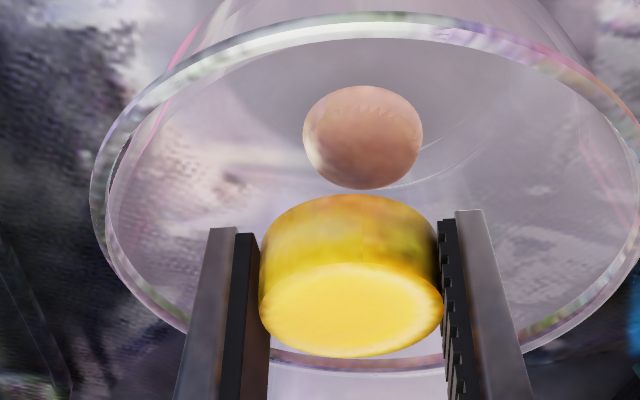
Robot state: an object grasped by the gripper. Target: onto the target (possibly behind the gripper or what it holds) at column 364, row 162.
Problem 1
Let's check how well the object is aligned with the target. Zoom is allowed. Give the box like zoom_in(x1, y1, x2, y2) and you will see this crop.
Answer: zoom_in(220, 90, 530, 400)
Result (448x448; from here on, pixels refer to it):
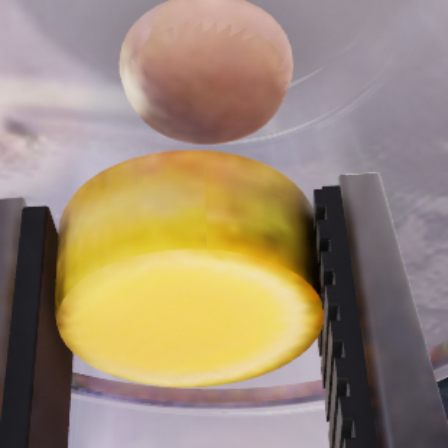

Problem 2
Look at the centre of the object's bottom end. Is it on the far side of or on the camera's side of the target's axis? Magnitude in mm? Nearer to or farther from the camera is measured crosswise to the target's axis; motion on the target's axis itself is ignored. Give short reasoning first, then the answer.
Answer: Leading end at [187, 228], target at [208, 105]
Gap along the axis ≈ 19.2 mm
Pushed straight on, it lands at [187, 116]
Its miss has a component of 10.6 px away from the camera
Scale that way ≈ 4.99 px/mm
Offset = 10.6 / 4.99 = 2.1 mm
So: far side, 2.1 mm

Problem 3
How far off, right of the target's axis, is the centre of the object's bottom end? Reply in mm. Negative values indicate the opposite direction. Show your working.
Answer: Leading end at [187, 228], target at [208, 105]
Gap along the axis ≈ 19.2 mm
Pushed straight on, it lands at [187, 116]
Its miss has a component of 21.5 px left
Scale that way ≈ 7.3 px/mm
Offset = 21.5 / 7.3 = 2.9 mm
So: -2.9
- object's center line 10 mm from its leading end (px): [186, 296]
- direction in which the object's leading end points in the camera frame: [0.03, -0.76, 0.65]
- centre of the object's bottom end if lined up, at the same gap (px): [210, 218]
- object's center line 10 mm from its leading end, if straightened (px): [187, 296]
